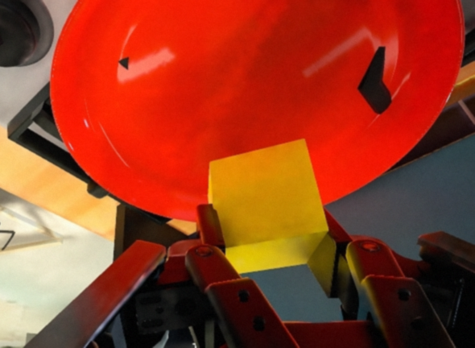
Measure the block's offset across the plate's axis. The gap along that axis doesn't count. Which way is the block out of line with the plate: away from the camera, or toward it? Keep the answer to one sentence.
It is out of line away from the camera.
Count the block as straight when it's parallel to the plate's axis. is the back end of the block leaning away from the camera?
yes
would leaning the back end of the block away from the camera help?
no
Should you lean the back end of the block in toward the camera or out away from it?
toward
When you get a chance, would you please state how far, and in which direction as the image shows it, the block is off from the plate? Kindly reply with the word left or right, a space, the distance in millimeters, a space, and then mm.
left 1.4 mm
